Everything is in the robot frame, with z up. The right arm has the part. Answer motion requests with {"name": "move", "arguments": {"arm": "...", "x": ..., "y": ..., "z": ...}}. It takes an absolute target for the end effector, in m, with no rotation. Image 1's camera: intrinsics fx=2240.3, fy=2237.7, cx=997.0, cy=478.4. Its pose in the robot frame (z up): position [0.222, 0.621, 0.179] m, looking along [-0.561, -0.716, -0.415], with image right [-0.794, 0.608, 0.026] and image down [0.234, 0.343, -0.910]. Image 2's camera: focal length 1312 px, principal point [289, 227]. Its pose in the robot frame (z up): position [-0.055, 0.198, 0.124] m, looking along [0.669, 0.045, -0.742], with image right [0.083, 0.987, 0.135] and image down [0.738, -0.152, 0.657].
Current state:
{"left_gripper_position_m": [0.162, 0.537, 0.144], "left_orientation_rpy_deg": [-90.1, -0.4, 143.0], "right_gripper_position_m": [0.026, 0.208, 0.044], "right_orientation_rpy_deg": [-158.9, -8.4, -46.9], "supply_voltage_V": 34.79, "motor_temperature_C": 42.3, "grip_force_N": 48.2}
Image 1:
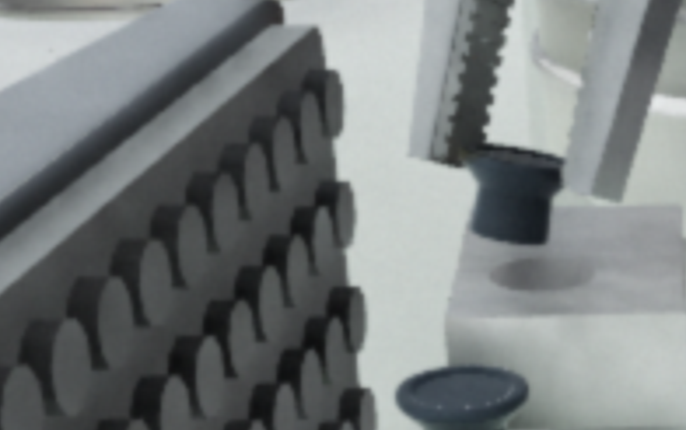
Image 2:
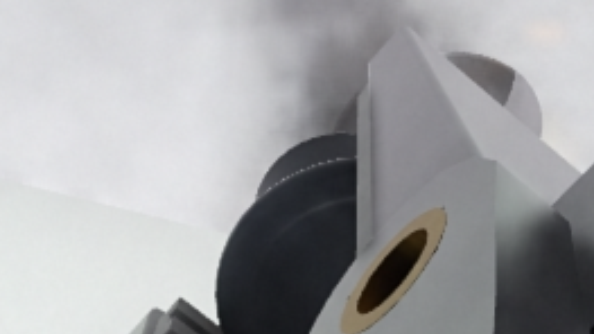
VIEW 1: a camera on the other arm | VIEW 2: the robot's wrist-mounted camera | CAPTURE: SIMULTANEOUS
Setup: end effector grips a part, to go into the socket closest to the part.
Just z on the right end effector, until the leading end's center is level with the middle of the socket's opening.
{"name": "move", "arguments": {"arm": "right", "x": 0.026, "y": 0.208, "z": 0.039}}
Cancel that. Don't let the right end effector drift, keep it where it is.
{"name": "move", "arguments": {"arm": "right", "x": 0.026, "y": 0.208, "z": 0.044}}
